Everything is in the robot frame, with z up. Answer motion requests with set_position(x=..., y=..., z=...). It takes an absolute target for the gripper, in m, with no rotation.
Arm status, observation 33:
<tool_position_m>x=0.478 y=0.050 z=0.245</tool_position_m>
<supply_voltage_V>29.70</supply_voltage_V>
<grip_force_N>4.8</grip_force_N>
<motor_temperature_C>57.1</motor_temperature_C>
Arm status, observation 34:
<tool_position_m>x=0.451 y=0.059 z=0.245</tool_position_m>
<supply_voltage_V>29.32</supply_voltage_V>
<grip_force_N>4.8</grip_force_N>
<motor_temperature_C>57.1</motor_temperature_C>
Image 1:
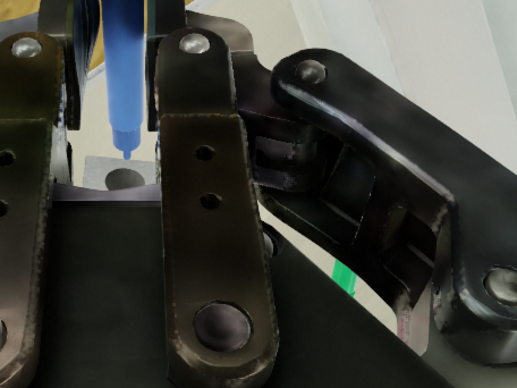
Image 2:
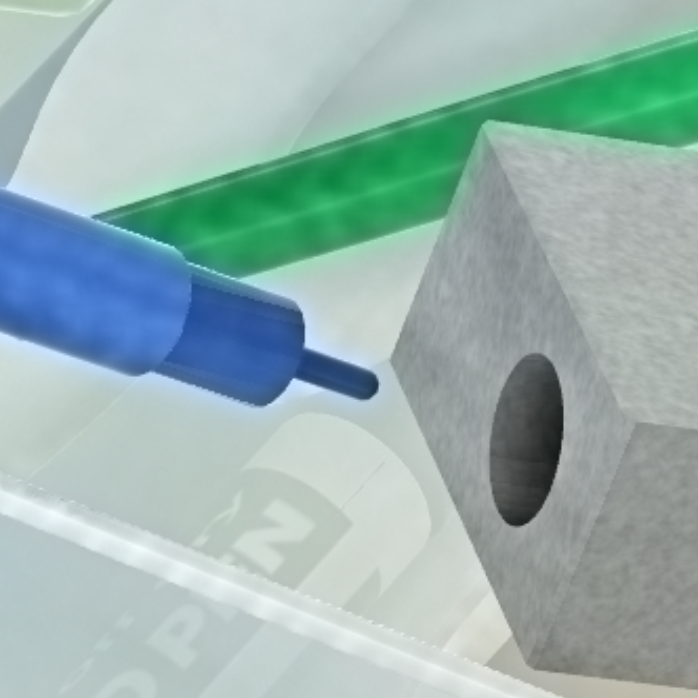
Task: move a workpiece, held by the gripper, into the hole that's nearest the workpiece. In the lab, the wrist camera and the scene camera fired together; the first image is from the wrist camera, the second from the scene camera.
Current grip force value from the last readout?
4.8 N
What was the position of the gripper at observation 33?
x=0.478 y=0.050 z=0.245
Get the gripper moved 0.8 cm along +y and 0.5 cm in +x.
set_position(x=0.456, y=0.067, z=0.245)
